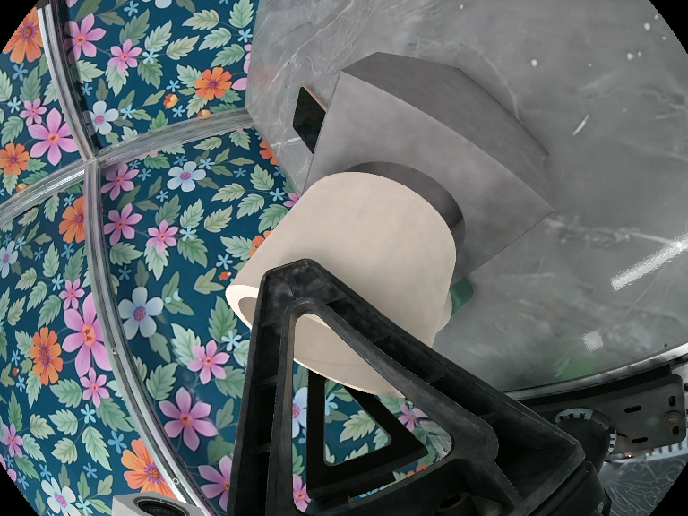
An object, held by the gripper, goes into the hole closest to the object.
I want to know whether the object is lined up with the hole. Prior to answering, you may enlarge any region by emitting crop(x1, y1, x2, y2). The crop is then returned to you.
crop(200, 120, 570, 490)
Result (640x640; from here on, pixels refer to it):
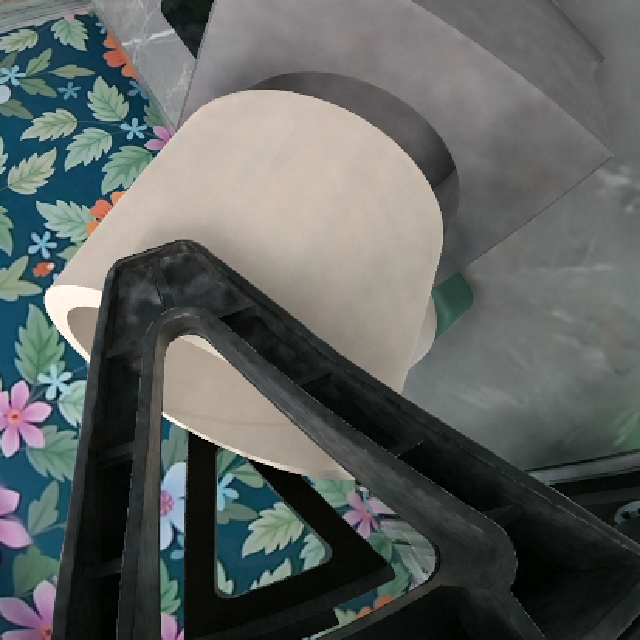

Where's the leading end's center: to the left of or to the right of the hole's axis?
Left

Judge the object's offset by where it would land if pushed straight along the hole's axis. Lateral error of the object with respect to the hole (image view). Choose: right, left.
Left

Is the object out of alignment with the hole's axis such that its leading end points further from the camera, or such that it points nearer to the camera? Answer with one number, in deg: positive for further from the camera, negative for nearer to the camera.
0

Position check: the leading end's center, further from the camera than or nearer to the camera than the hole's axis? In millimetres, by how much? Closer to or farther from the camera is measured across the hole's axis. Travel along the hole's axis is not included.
Nearer, 10.3 mm

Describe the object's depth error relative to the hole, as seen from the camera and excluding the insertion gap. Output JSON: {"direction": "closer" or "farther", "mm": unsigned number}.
{"direction": "closer", "mm": 10.3}

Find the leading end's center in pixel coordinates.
(299, 215)

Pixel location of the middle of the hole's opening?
(332, 182)

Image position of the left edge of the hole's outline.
(218, 133)

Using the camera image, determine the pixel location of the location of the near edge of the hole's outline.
(376, 85)

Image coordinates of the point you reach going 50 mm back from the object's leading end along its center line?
(215, 370)

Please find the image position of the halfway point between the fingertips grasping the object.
(188, 357)

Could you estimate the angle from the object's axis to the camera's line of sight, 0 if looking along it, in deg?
51°

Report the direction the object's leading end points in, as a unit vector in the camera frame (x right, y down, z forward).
[0.43, -0.72, 0.55]

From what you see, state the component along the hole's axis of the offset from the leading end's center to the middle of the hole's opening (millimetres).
26.3 mm

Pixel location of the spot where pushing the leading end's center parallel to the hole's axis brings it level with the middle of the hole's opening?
(326, 155)
